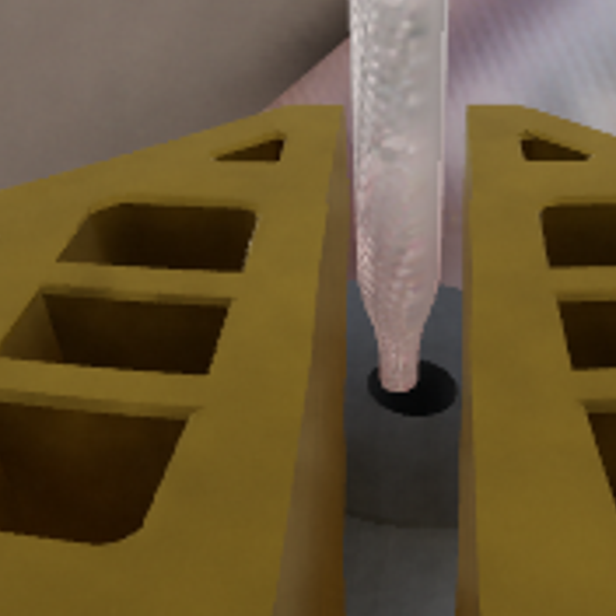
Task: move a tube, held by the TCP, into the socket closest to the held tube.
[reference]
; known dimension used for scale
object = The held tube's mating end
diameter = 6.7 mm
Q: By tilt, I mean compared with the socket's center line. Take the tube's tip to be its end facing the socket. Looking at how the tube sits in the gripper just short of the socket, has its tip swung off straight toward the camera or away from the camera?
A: Its tip has swung 13.8° away from the camera.
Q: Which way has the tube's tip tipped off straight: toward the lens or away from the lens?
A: Away from the lens, by 13.8°.
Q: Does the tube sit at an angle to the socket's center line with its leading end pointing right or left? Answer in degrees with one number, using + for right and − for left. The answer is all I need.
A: 5.0
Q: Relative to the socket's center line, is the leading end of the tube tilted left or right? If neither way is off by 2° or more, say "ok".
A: Right
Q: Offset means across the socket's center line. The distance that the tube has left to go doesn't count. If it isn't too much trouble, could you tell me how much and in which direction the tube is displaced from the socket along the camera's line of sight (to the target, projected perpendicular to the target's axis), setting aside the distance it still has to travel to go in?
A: 2 mm toward the camera
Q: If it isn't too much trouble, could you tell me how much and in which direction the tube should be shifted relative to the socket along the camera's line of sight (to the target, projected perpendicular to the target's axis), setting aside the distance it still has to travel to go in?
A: 2 mm away from the camera
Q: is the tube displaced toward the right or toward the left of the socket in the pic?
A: toward the left
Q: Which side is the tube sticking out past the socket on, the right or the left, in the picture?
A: left
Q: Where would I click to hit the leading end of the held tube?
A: [398, 377]
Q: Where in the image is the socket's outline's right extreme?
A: [458, 393]
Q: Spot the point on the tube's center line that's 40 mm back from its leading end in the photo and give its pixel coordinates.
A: [399, 34]
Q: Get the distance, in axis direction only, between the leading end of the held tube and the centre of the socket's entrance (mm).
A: 2 mm
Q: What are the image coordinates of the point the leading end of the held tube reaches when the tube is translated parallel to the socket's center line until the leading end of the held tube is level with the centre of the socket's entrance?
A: [395, 396]
